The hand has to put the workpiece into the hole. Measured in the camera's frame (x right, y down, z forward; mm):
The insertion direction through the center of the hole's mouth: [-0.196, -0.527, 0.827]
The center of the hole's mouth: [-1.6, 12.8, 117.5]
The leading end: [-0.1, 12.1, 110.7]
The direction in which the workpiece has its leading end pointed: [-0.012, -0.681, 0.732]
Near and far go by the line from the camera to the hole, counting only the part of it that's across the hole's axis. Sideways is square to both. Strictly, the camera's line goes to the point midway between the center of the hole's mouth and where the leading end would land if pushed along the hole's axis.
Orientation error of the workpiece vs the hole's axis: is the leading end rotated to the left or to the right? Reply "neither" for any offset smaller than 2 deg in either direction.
right
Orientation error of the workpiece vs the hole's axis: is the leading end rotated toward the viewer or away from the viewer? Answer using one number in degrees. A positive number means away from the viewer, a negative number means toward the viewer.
-8.0
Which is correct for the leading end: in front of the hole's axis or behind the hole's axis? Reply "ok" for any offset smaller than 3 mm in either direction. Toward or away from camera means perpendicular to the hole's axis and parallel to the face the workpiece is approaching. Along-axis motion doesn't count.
in front
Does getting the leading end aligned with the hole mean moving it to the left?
yes
